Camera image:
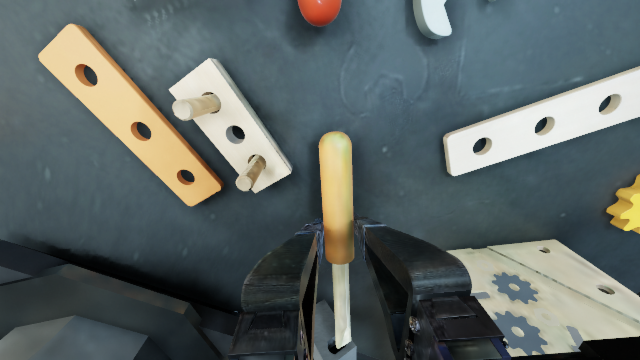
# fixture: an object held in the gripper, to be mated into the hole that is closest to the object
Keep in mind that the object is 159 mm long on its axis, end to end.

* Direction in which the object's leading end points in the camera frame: [0.06, 0.97, 0.24]
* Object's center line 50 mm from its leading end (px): [341, 288]
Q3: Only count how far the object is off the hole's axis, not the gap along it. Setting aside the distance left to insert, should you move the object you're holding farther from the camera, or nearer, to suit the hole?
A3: Farther
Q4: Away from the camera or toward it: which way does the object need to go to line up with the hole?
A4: away
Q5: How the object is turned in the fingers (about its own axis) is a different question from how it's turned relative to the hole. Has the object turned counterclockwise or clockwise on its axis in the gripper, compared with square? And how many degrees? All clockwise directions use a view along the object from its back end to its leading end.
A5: Counterclockwise, 28°
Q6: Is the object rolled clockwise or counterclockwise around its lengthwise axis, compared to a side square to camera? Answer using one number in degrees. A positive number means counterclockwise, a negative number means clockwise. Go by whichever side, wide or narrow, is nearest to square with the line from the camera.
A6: +33
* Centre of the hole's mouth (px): [336, 343]
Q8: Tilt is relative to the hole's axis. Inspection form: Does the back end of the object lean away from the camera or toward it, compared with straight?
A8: The back end leans 11° away from the camera.
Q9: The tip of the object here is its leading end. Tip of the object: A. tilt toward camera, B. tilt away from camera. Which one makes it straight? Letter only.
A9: B
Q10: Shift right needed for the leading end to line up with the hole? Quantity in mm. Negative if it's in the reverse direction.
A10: -5.5
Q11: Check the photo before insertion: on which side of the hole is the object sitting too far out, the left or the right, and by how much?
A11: The right, 5.5 mm
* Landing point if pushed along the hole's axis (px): [343, 349]
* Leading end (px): [343, 343]
